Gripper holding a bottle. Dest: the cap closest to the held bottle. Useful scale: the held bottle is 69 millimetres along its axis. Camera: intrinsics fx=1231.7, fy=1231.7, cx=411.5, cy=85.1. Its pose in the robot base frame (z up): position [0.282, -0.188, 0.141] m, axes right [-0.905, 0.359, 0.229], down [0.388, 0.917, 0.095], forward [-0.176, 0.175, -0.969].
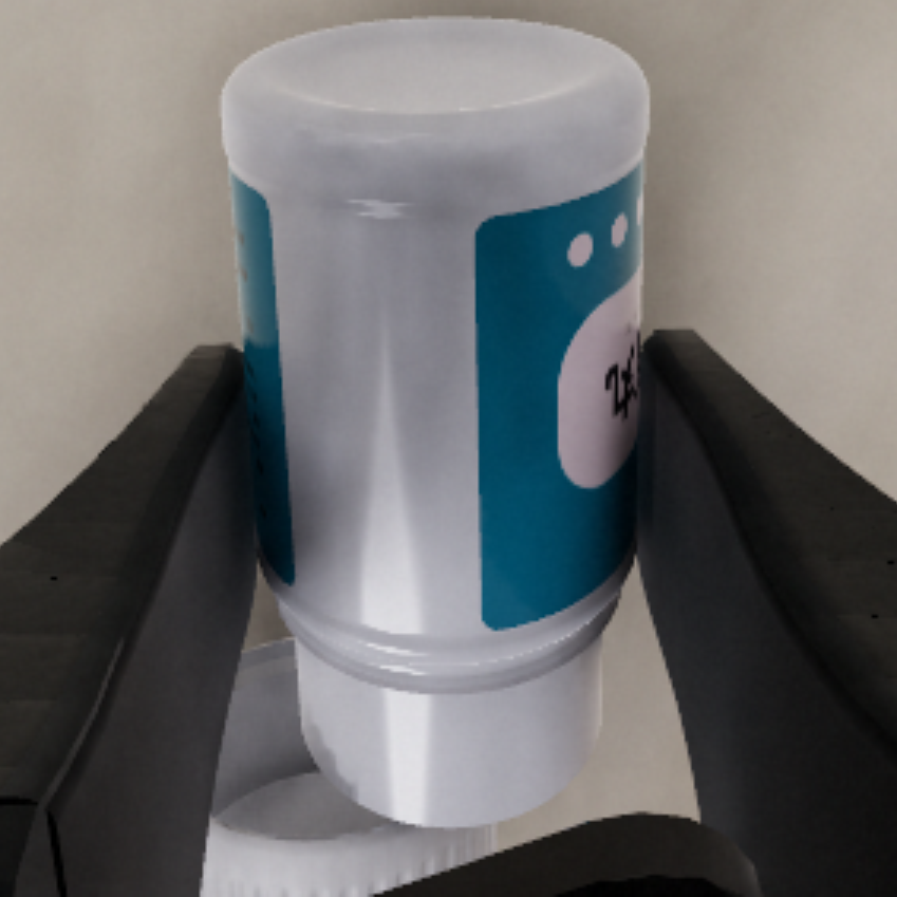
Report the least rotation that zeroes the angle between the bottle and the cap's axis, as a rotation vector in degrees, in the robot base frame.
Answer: [9, -3, -3]
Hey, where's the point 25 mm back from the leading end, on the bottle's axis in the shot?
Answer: (444, 489)
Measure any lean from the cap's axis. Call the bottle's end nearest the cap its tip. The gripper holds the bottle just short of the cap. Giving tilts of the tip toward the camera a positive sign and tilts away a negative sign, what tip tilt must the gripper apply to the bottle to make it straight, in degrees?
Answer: +10.3°
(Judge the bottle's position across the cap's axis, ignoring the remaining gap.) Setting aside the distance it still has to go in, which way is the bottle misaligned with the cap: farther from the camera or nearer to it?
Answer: Nearer
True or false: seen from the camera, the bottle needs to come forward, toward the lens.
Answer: False
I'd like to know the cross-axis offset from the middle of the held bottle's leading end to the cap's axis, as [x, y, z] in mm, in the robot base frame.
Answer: [11.6, -4.3, -5.9]
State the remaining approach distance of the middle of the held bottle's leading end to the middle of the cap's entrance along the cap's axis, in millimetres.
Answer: 4 mm
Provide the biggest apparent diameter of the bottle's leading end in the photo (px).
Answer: 300
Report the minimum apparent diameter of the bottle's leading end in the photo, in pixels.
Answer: 229
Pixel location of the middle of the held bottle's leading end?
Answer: (450, 699)
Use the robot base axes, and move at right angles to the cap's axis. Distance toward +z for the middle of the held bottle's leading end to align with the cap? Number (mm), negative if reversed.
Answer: -6
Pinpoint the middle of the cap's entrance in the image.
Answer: (324, 723)
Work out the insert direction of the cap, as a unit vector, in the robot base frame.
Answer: [0.34, 0.94, 0.00]
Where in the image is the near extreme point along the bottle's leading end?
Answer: (463, 827)
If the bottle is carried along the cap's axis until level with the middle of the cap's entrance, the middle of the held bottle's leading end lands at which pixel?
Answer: (451, 737)
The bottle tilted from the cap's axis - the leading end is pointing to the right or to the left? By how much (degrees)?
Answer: 0.8 degrees right
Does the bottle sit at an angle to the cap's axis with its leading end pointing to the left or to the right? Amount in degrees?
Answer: 0.8 degrees right
